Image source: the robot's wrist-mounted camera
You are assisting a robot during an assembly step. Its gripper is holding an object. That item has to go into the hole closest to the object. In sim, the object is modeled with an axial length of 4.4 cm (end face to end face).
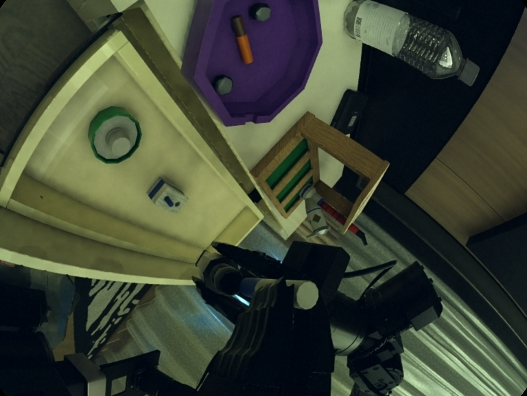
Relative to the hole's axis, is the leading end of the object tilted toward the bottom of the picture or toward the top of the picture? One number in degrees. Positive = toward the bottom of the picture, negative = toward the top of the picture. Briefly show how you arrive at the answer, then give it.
Leading end at (247, 286)
30 mm back along its center line: (282, 292)
If it were straight, that would be at (275, 304)
The difference has a component of 11.1 px toward the top of the picture
At about 2.68 px/mm, that's 11.1 / 2.68 = 4.1 mm
Its rear end leans asin(4.1 / 30) = 8° that way, so its leading end points toward the bottom of the picture
Final answer: 8

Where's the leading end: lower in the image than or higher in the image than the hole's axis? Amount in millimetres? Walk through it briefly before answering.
Leading end at (247, 286), hole at (231, 283)
Gap along the axis ≈ 2.4 mm
Pushed straight in, it lands at (245, 285)
Its miss has a component of 3.5 px toward the bottom of the picture
Scale that way ≈ 2.03 px/mm
Offset = 3.5 / 2.03 = 1.7 mm
Final answer: 1.7 mm lower

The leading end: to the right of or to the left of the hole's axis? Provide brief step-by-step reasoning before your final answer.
Leading end at (247, 286), hole at (231, 283)
Gap along the axis ≈ 2.4 mm
Pushed straight in, it lands at (245, 285)
Its miss has a component of 14.3 px to the right
Scale that way ≈ 2.04 px/mm
Offset = 14.3 / 2.04 = 7.0 mm
Final answer: right
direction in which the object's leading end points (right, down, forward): [-0.48, 0.28, 0.83]
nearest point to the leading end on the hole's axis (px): (232, 284)
